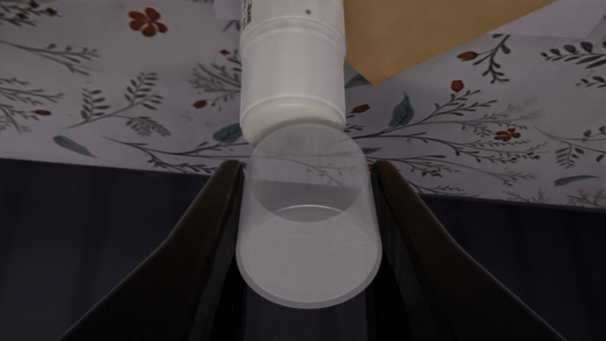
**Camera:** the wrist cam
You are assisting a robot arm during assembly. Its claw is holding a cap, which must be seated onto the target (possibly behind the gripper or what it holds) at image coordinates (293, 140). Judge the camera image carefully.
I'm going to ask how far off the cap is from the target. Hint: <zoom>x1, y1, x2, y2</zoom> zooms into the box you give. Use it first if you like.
<zoom>140, 40, 430, 330</zoom>
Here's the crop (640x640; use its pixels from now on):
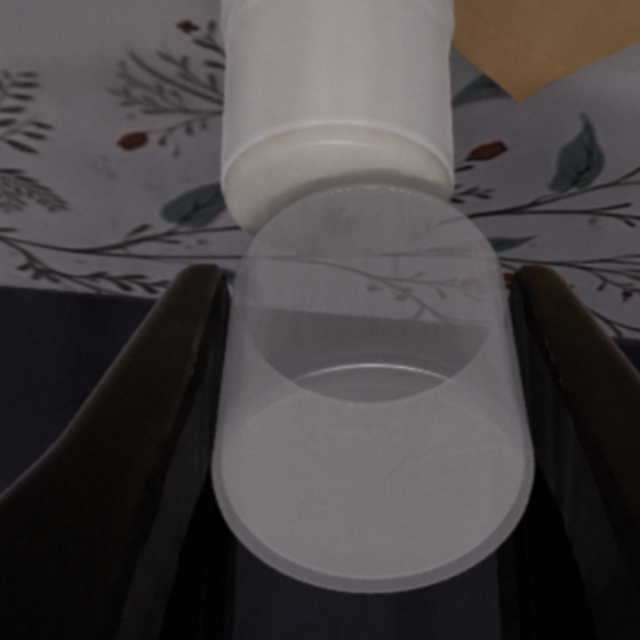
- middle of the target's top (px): (338, 222)
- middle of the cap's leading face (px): (369, 302)
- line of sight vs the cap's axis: 34°
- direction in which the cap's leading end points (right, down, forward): [-0.01, -0.56, 0.83]
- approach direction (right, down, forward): [-0.01, -0.89, 0.45]
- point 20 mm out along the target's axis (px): (338, 413)
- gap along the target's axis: 8.6 mm
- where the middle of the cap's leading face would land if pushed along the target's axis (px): (367, 223)
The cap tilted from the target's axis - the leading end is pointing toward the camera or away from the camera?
away
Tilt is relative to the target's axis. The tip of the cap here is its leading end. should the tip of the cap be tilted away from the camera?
no
